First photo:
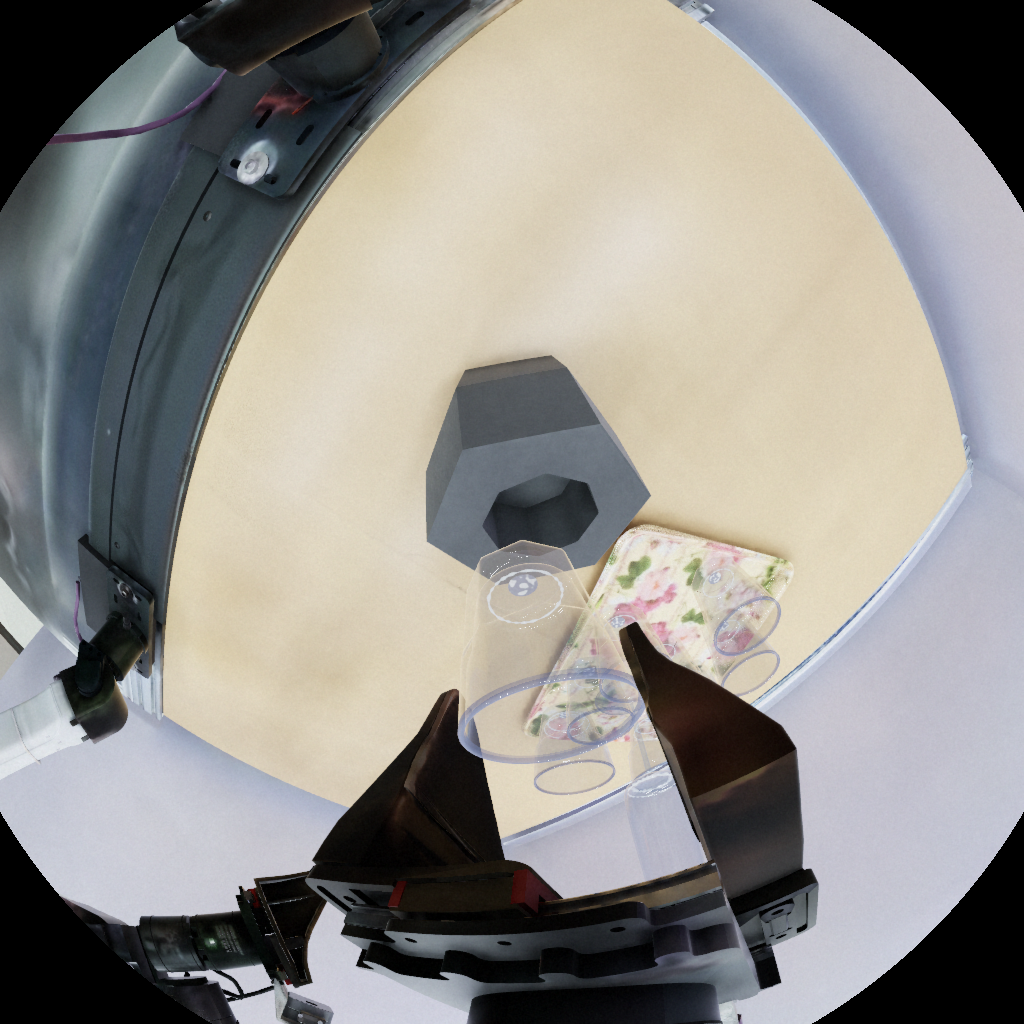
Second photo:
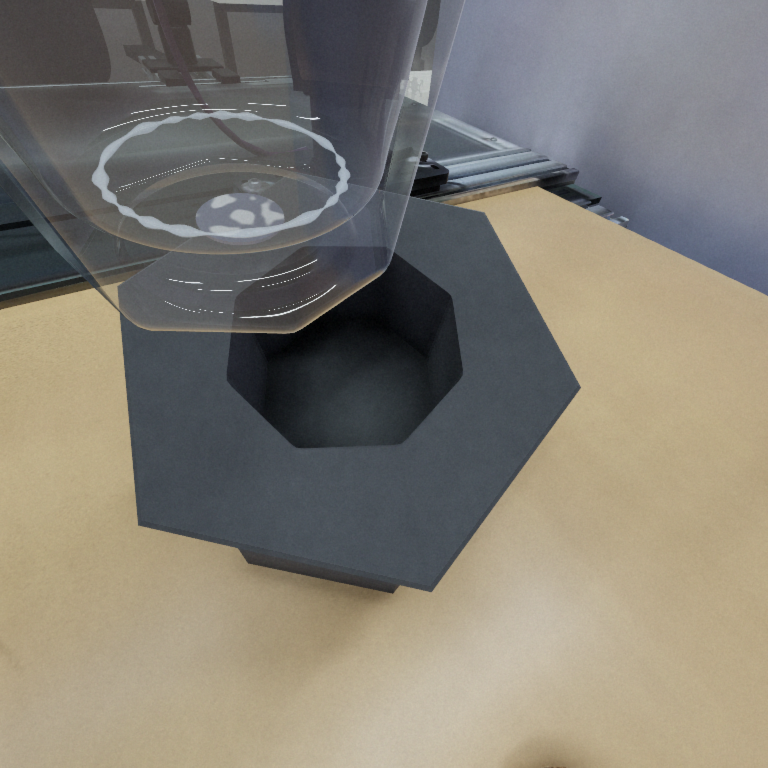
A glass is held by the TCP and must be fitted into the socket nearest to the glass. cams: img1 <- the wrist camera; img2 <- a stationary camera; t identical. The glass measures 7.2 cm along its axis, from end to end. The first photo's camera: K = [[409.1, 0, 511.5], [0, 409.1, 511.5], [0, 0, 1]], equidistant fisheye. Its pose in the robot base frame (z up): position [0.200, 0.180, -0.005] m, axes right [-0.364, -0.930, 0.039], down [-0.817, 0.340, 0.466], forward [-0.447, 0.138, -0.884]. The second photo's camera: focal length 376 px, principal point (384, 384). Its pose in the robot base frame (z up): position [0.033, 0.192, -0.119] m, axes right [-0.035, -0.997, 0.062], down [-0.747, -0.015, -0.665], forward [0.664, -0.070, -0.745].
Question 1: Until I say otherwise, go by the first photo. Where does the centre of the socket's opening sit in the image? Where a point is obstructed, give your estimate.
(541, 519)
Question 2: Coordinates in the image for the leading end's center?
(522, 581)
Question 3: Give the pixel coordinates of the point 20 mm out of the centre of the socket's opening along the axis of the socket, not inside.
(550, 550)
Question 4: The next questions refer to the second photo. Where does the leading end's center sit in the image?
(244, 231)
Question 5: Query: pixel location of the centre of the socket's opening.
(347, 335)
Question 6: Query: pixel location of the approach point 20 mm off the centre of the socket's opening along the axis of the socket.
(344, 283)
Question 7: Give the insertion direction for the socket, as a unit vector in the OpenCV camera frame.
[-0.07, 0.38, 0.92]
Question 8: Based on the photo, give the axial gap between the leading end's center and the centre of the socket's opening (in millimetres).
32
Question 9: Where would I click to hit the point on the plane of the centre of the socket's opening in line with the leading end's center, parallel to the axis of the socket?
(280, 330)
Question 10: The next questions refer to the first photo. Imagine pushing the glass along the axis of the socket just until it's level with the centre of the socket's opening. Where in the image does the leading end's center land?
(510, 529)
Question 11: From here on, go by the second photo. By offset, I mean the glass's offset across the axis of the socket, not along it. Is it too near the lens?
No
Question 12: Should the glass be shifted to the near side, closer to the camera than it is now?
Yes
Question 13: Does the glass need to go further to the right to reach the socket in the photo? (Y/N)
Y
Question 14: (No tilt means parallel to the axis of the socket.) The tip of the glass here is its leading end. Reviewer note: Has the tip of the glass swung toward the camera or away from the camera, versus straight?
The tip has swung 11° toward the camera.
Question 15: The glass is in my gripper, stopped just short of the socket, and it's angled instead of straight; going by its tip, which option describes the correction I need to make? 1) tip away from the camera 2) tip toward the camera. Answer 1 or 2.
1
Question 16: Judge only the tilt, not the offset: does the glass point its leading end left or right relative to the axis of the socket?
left
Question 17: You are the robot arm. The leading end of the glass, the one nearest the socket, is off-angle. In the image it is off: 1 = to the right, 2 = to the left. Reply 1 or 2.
2
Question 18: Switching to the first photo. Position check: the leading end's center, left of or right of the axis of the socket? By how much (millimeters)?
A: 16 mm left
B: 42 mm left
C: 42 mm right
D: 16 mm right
A
